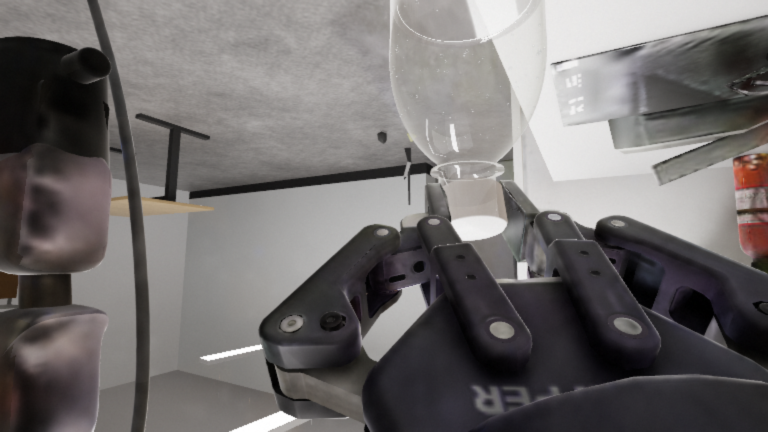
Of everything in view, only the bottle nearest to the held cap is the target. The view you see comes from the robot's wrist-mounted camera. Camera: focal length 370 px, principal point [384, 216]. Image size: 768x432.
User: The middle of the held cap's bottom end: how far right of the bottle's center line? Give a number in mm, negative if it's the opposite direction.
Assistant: 0.9
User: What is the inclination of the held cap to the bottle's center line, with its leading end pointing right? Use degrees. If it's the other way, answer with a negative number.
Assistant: -5
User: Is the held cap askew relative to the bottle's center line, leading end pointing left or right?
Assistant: left
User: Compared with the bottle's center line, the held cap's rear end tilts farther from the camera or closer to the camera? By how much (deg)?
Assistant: closer, 16 degrees
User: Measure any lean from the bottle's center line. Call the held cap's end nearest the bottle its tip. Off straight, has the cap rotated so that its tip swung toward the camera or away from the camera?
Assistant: Away from the camera
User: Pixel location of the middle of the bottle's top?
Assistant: [466, 174]
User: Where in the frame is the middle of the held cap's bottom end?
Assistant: [468, 193]
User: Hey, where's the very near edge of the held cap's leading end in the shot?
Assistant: [467, 177]
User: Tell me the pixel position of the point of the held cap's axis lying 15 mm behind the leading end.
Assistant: [472, 223]
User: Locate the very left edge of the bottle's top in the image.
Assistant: [430, 175]
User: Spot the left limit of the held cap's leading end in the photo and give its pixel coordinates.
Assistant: [436, 197]
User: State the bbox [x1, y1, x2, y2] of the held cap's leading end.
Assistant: [436, 177, 502, 207]
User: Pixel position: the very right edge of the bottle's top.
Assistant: [504, 173]
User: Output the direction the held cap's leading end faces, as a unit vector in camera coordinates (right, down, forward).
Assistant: [-0.02, -0.91, 0.40]
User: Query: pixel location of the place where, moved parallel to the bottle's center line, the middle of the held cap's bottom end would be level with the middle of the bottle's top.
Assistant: [468, 174]
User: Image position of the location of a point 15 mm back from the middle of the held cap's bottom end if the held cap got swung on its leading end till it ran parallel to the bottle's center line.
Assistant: [469, 226]
